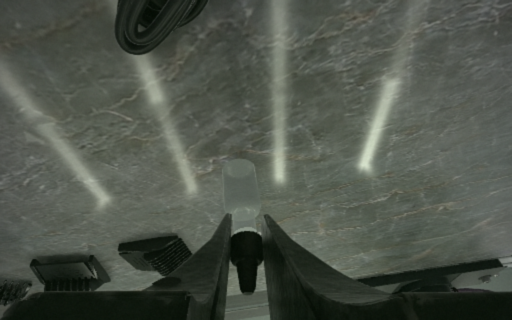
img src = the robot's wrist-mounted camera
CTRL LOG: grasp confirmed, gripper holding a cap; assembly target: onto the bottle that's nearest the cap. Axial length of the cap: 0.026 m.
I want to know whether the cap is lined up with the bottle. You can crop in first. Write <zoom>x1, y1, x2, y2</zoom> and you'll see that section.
<zoom>180, 190, 290, 300</zoom>
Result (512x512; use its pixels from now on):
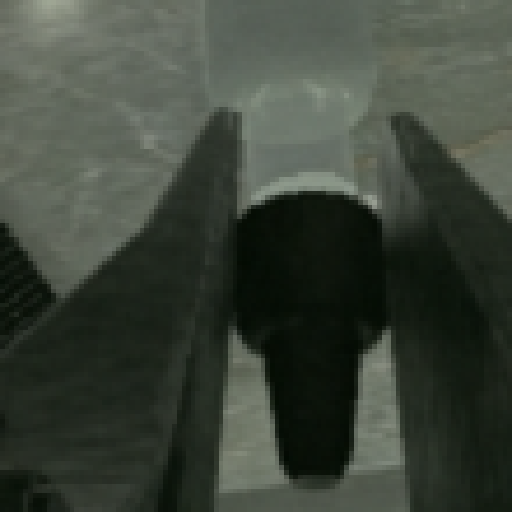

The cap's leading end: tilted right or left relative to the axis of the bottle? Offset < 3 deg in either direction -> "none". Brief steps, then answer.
Leading end at (308, 225)
20 mm back along its center line: (314, 421)
If it were straight, that would be at (329, 421)
The difference has a component of 14.6 px left
At about 10.66 px/mm, that's 14.6 / 10.66 = 1.4 mm
Its back end leans asin(1.4 / 20) = 4° that way, so its leading end points right
=> right

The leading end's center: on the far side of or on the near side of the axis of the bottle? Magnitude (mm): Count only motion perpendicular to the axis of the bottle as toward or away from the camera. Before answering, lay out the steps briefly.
Leading end at (308, 225), bottle at (304, 199)
Gap along the axis ≈ 5.4 mm
Pushed straight on, it lands at (303, 178)
Its miss has a component of 21.0 px to the near side
Scale that way ≈ 4.45 px/mm
Offset = 21.0 / 4.45 = 4.7 mm
=> near side, 4.7 mm
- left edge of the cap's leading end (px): (235, 229)
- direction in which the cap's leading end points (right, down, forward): [-0.05, -0.74, 0.68]
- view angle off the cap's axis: 63 deg
